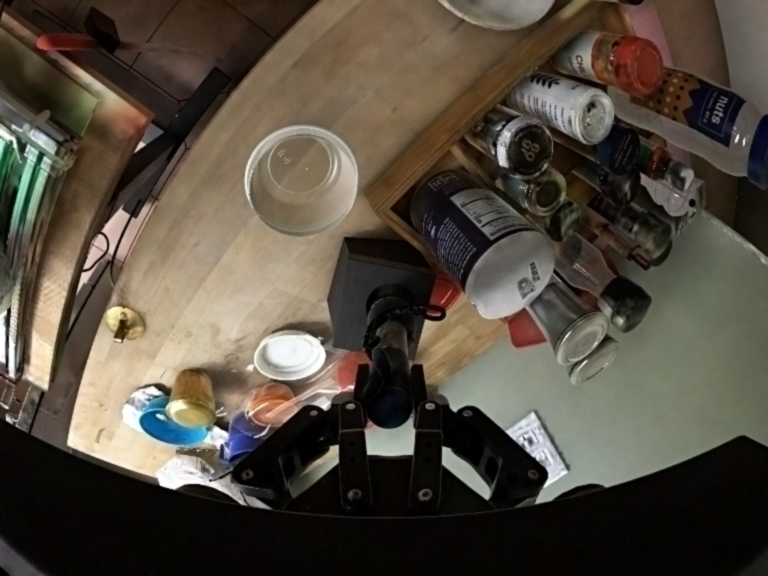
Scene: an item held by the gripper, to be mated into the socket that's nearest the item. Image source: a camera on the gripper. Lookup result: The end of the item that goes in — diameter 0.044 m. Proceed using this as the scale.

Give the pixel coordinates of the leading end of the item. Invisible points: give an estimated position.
[392, 314]
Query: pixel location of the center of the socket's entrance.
[391, 307]
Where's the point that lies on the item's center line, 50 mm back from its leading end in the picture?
[391, 336]
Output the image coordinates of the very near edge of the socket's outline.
[387, 283]
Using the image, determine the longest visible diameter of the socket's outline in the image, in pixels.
51 px
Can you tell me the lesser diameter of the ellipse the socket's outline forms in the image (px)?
48 px
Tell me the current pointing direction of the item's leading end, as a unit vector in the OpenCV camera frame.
[0.03, -0.29, 0.96]
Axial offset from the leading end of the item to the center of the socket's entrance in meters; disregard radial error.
Hard to tell from this far: probably 0.0000 to 0.0210 m. A closer look would help.
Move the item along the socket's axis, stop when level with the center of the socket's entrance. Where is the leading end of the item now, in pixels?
[391, 310]
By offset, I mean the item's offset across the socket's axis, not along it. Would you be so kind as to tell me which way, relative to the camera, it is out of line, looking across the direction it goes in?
Away from the camera
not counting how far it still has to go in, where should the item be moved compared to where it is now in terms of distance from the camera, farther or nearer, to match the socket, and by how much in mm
nearer, 3.1 mm
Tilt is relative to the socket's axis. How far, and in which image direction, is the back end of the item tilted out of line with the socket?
4° to the left
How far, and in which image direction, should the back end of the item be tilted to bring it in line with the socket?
4° to the right
